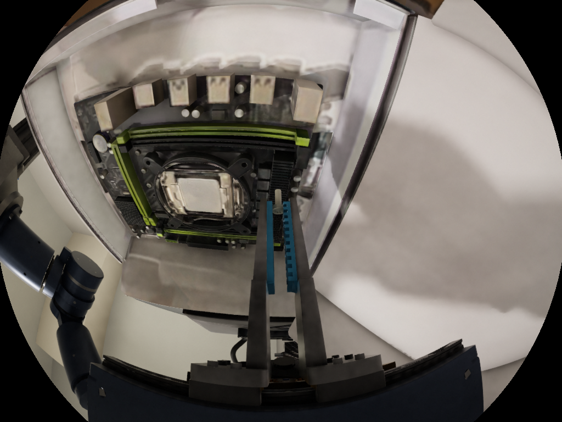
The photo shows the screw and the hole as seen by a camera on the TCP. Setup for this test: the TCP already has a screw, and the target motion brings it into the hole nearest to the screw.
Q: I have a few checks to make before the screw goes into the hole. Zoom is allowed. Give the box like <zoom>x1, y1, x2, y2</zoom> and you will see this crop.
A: <zoom>220, 120, 340, 240</zoom>
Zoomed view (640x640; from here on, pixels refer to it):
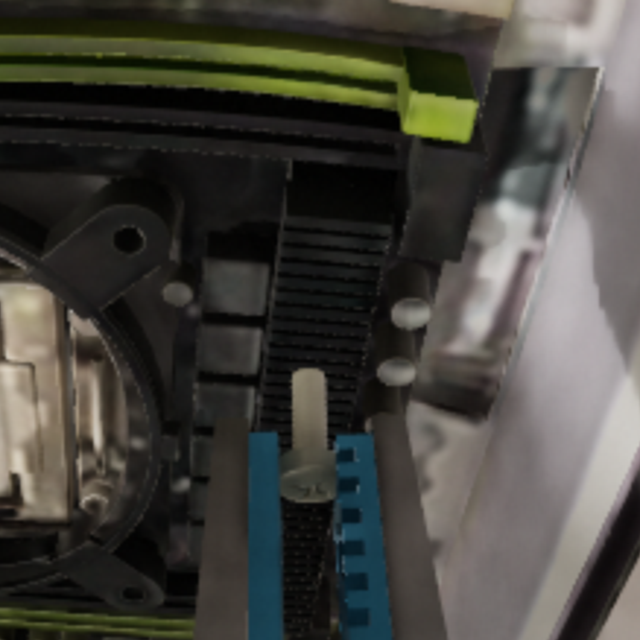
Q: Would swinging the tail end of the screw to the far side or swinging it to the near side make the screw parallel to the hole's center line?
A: near side
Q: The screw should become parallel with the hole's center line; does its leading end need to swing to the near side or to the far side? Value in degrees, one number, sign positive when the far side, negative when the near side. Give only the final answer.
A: 14.2
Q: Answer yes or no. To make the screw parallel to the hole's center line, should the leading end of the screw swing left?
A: no
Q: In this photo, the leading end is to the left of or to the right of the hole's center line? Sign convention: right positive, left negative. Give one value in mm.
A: 23.8
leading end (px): (308, 374)
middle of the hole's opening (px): (128, 241)
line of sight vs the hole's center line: 35.2°
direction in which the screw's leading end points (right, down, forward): [-0.03, -0.88, 0.47]
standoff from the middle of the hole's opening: 24.3 mm
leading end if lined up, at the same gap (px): (104, 359)
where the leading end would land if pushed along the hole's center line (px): (306, 254)
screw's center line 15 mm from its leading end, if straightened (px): (310, 468)
